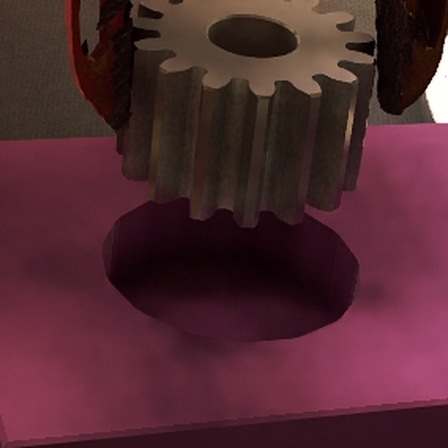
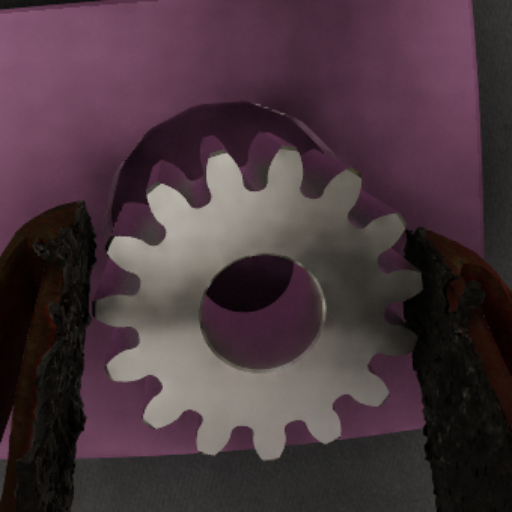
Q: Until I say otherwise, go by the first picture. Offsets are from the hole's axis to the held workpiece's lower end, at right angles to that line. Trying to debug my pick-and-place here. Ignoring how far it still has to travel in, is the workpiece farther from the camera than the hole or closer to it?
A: Farther
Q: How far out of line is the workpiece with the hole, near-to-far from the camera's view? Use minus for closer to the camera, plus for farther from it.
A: +2 mm
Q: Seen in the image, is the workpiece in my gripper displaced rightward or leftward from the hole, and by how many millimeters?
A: Leftward, 2 mm
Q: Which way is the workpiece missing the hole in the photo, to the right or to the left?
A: It's missing it to the left.
